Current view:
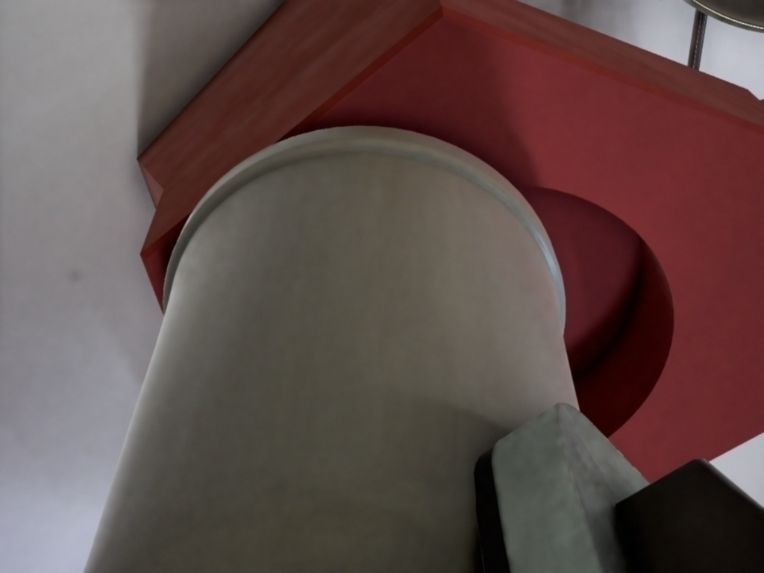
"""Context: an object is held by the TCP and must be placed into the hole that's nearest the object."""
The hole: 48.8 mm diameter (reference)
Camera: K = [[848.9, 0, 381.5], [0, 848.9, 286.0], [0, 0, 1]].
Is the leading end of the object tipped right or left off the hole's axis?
right

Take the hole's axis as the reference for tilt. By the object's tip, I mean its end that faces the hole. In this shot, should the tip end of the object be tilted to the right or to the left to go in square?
It should be tilted to the left.

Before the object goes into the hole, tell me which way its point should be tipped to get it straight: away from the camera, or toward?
Toward

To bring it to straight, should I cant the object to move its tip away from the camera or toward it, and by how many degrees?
Tip toward the camera, 3°

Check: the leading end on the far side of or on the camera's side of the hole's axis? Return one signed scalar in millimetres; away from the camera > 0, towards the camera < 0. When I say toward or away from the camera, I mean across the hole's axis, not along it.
-13.5

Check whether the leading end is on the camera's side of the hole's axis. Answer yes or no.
yes

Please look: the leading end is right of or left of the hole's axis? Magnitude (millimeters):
13.8 mm left

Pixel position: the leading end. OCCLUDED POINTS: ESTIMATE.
(365, 304)

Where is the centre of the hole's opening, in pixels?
(485, 352)

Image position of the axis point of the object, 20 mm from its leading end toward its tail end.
(360, 414)

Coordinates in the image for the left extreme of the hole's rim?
(300, 379)

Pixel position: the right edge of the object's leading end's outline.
(558, 280)

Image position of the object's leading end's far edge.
(392, 449)

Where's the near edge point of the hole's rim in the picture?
(468, 186)

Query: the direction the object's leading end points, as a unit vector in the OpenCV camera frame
[0.01, -0.51, 0.86]

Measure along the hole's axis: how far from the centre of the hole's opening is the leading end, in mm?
4.6 mm

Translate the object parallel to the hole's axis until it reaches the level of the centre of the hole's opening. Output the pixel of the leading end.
(364, 283)

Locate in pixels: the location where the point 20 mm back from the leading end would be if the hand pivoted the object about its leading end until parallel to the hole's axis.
(370, 422)

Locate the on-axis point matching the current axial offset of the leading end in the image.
(490, 375)
